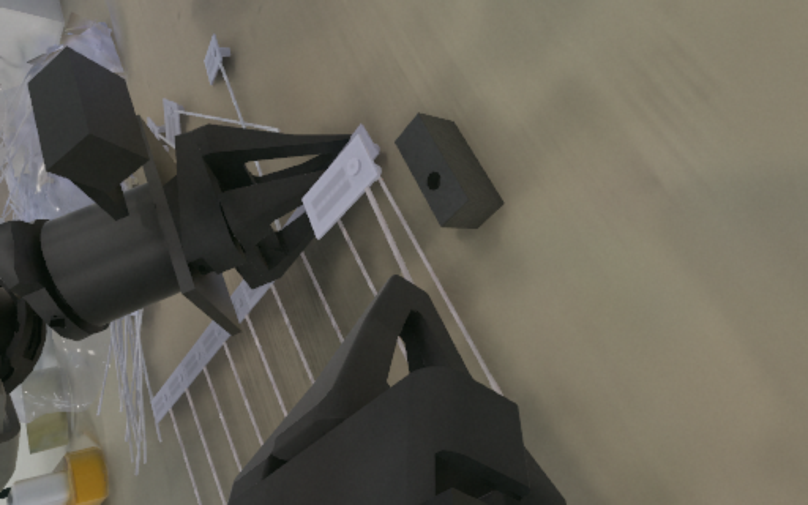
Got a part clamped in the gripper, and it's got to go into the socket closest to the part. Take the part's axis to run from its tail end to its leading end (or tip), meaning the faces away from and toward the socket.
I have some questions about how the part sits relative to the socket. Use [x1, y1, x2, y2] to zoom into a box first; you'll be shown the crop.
[310, 110, 470, 270]
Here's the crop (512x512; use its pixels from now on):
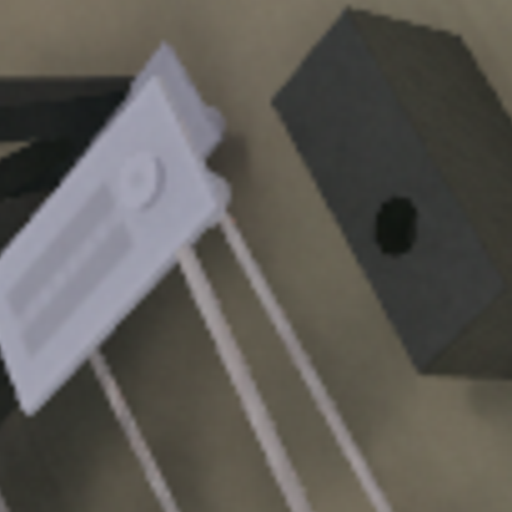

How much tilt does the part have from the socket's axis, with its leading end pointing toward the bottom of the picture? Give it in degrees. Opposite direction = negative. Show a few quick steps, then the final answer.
Leading end at (211, 200)
10 mm back along its center line: (149, 183)
If it were straight, that would be at (147, 192)
The difference has a component of 9.2 px toward the top of the picture
At about 8.82 px/mm, that's 9.2 / 8.82 = 1.0 mm
Its tail end leans asin(1.0 / 10) = 6° that way, so its leading end points toward the bottom of the picture
=> +6
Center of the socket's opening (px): (396, 226)
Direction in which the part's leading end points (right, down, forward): [0.67, 0.09, 0.73]
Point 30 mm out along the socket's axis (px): (230, 205)
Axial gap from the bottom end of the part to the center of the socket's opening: 33.2 mm
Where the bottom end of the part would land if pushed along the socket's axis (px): (397, 224)
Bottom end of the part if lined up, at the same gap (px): (210, 203)
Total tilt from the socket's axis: 6°
